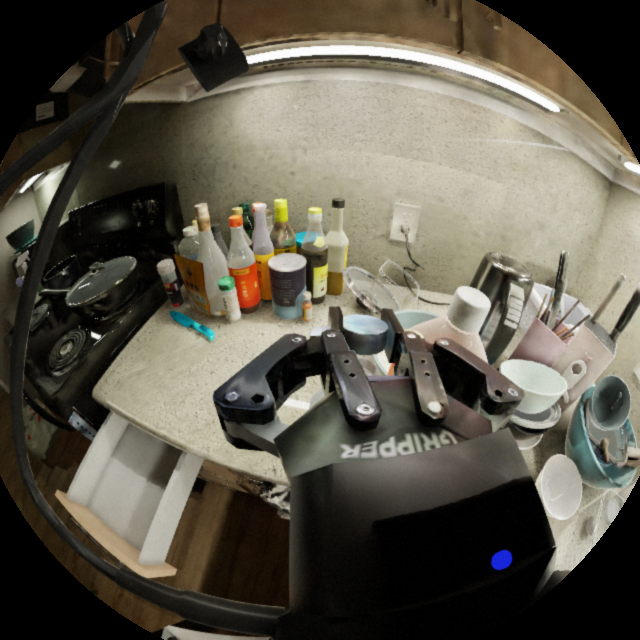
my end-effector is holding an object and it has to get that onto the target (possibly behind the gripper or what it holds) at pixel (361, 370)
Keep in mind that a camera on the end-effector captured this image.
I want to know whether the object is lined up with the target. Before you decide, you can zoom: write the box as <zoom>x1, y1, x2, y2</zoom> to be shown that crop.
<zoom>320, 310, 430, 420</zoom>
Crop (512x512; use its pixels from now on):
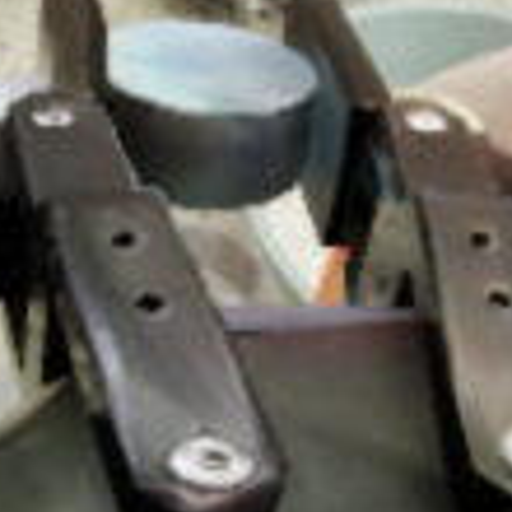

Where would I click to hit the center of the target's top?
[193, 281]

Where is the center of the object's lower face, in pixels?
[191, 154]

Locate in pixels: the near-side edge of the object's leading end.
[174, 209]

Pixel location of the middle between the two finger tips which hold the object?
[180, 48]

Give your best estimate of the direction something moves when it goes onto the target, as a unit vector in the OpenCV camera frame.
[-0.03, 0.76, 0.65]

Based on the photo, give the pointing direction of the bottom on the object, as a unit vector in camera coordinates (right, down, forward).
[-0.05, 0.92, 0.38]

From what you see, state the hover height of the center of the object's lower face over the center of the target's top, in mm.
28.4 mm

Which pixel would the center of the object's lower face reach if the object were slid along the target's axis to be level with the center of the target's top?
[164, 278]

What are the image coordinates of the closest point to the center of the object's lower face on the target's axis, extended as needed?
[223, 158]

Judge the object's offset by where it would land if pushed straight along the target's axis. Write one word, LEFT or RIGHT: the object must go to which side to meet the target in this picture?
RIGHT

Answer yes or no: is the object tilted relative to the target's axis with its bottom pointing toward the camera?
Yes

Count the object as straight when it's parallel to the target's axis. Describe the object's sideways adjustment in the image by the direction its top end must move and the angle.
Right, 4°

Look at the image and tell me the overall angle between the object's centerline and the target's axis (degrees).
18°
